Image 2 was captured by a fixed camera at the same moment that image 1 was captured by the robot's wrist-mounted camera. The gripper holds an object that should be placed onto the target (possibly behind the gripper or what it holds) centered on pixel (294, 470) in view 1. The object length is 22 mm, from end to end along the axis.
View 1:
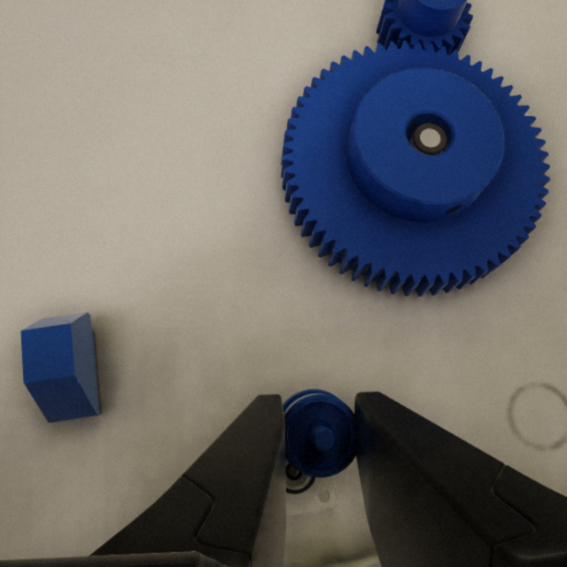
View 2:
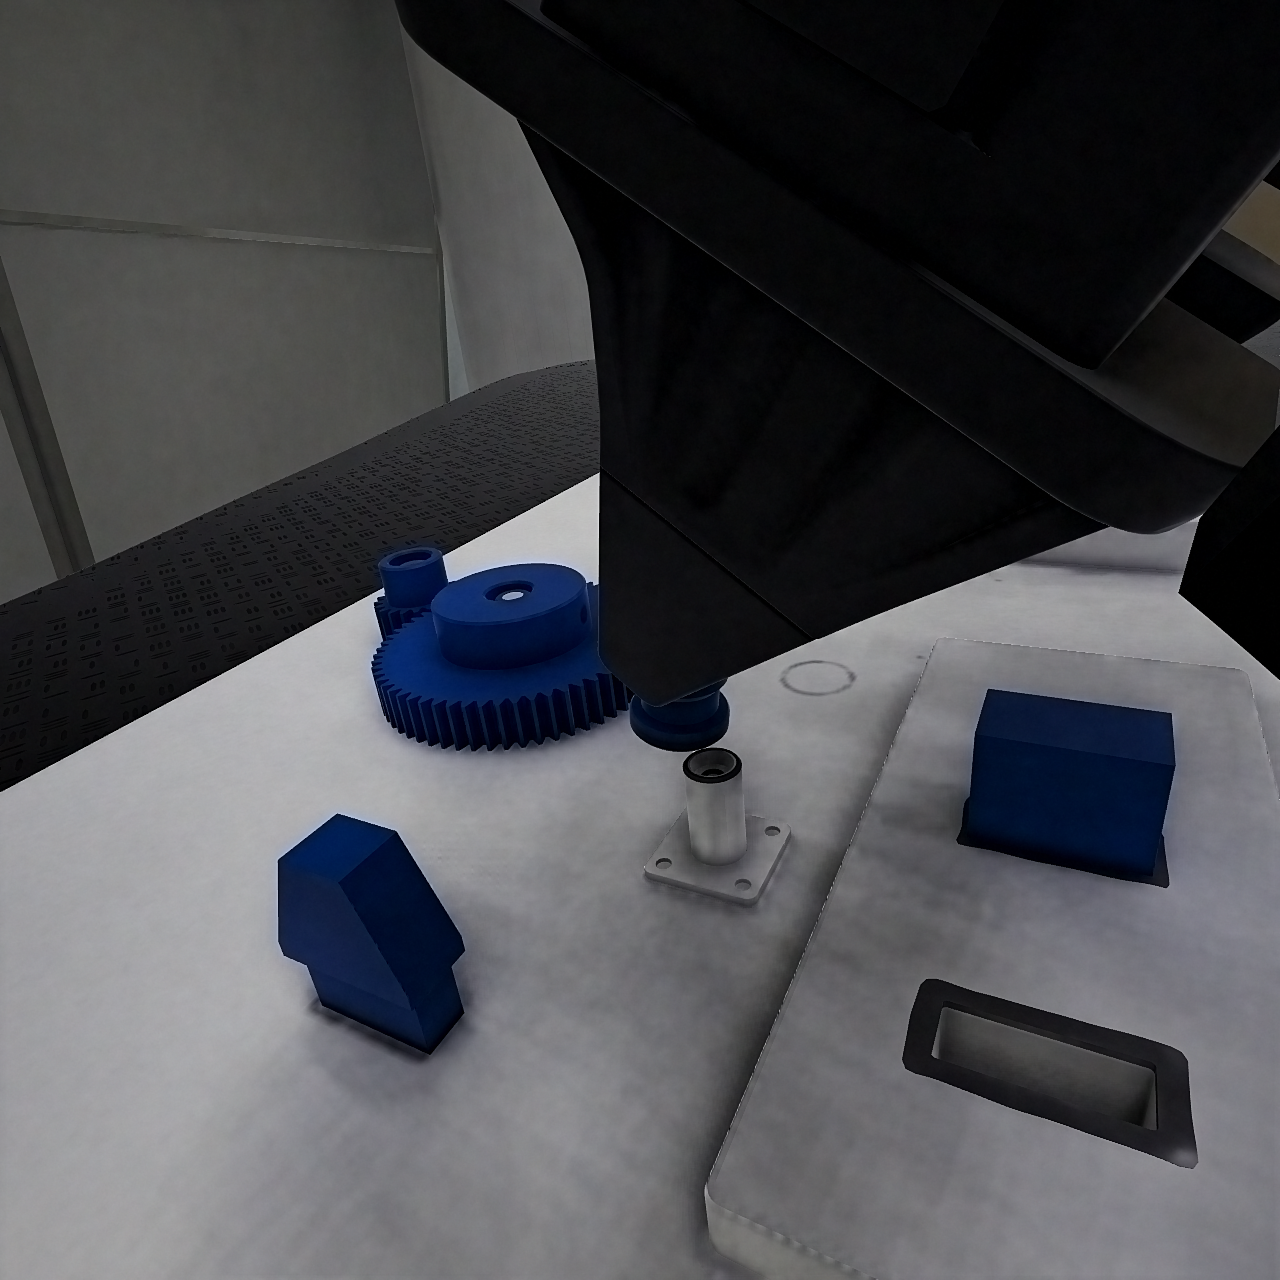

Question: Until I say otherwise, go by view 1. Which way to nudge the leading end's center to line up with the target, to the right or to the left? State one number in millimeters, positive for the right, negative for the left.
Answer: -3
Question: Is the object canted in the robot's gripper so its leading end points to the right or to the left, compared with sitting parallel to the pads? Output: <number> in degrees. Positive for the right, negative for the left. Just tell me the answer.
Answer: 0
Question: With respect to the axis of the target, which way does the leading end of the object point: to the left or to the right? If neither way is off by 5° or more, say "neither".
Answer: neither
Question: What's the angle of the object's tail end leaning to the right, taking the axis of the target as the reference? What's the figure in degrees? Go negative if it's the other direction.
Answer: -1
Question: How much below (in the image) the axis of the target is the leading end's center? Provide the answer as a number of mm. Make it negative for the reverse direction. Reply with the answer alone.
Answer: -8
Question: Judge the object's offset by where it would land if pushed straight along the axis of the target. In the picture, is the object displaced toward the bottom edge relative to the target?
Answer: No
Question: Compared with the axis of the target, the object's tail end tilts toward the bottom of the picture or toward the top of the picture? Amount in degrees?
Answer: 9° down
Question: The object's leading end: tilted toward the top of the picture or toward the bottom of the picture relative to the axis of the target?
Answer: up
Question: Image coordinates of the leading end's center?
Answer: (313, 428)
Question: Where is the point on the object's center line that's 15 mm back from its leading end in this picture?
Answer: (320, 435)
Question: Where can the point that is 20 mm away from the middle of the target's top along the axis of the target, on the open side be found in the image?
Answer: (303, 469)
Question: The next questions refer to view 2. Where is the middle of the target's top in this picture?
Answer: (711, 762)
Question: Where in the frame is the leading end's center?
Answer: (679, 722)
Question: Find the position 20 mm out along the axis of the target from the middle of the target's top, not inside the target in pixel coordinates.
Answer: (701, 635)
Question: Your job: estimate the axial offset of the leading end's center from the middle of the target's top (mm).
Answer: 3
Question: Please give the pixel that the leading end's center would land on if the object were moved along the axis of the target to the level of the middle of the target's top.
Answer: (680, 737)
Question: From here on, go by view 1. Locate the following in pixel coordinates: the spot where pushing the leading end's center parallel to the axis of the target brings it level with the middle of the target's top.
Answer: (311, 429)
